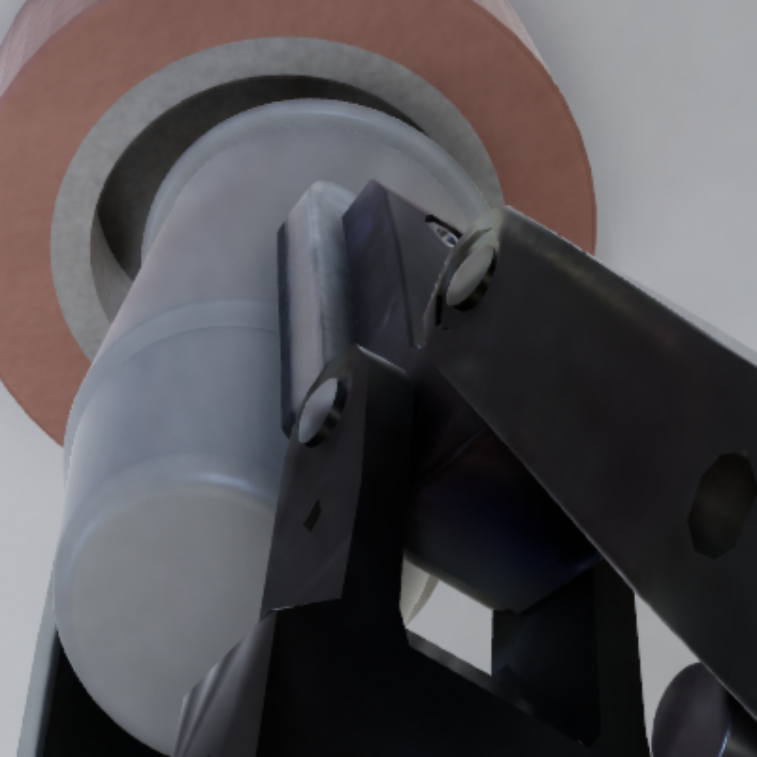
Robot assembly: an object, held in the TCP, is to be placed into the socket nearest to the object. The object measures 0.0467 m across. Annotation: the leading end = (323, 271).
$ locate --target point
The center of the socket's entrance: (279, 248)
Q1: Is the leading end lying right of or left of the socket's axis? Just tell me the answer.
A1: Right
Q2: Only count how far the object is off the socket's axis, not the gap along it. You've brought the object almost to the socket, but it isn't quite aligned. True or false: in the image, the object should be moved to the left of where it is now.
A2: True
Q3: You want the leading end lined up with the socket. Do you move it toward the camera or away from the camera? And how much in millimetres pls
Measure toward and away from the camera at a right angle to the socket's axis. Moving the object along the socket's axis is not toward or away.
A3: 0.0 mm
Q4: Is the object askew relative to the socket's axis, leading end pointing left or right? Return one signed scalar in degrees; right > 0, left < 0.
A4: +13
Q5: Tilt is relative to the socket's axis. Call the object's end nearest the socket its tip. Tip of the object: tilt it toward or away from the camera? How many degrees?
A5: Toward, 10°
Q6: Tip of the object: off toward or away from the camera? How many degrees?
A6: Away, 10°
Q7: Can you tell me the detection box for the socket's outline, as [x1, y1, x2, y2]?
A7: [91, 75, 467, 411]
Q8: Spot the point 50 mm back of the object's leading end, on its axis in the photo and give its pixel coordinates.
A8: (253, 488)
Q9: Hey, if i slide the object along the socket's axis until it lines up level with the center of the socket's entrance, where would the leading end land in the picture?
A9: (318, 241)
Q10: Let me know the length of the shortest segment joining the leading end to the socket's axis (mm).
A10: 5.2 mm
